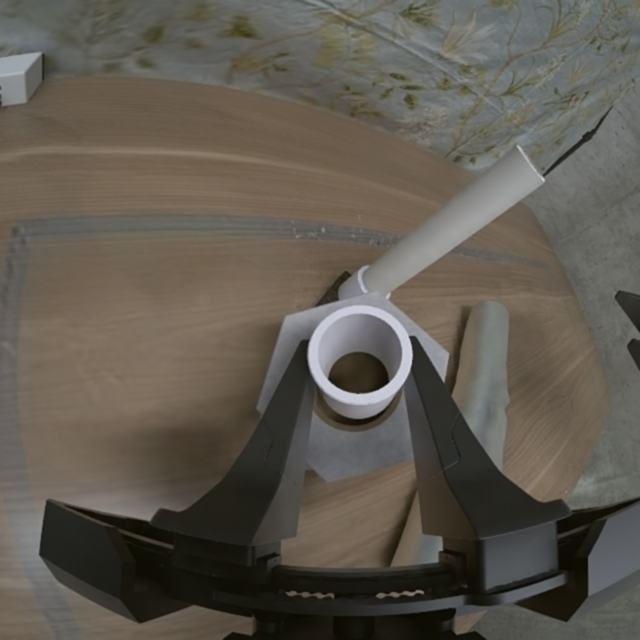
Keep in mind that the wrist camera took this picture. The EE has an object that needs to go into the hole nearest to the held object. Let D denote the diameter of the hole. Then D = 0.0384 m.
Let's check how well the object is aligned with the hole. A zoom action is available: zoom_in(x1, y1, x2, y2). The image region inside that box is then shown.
zoom_in(280, 310, 430, 460)
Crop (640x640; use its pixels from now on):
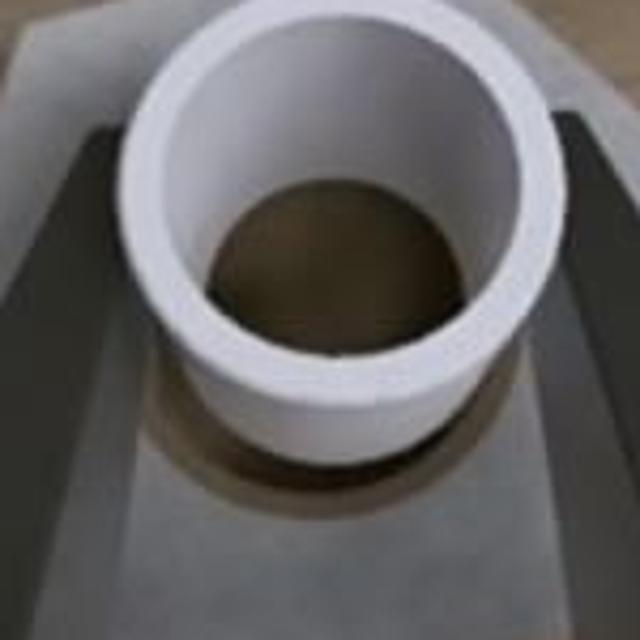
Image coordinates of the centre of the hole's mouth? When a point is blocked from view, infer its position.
(316, 309)
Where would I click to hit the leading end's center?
(334, 301)
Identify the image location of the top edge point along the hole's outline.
(311, 132)
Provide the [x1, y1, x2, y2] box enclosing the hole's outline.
[133, 133, 498, 493]
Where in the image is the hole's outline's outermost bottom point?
(319, 494)
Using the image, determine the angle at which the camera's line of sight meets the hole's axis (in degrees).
8 deg
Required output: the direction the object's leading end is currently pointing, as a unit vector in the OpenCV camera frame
[0.10, 0.40, 0.91]
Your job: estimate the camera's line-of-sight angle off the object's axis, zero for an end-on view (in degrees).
13 deg
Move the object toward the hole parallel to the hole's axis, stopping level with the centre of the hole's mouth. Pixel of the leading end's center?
(334, 305)
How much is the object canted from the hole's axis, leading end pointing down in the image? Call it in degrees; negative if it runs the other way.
4
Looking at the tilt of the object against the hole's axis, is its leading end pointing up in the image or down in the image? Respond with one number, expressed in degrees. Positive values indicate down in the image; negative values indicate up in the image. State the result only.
4
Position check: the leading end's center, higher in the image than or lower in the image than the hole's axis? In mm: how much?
0 mm
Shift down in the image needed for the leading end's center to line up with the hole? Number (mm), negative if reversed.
0
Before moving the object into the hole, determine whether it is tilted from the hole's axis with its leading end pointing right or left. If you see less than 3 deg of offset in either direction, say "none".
none
